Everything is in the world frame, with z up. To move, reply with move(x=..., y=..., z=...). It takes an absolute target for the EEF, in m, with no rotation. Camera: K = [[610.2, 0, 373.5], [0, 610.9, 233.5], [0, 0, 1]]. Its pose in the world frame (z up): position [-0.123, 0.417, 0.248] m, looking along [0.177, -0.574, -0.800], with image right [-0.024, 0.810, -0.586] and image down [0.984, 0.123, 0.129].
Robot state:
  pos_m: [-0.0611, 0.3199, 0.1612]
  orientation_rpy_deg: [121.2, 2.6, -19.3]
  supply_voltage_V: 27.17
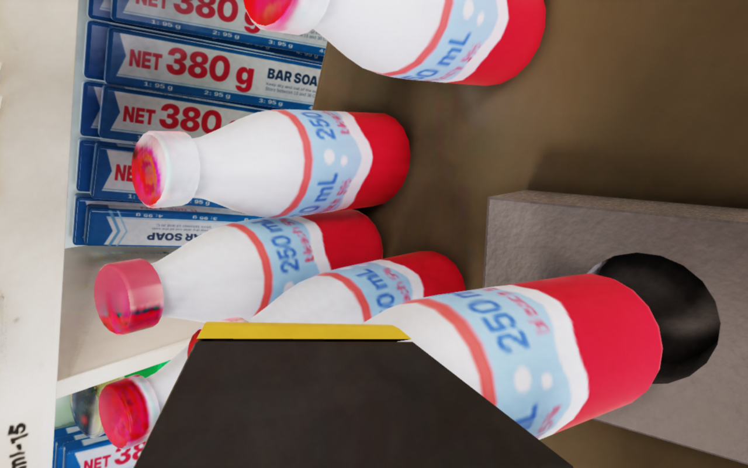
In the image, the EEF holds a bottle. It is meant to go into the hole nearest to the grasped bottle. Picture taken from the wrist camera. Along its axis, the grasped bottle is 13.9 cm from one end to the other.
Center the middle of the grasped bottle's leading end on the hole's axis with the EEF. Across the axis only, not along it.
move(x=-0.0681, y=0.3305, z=0.1612)
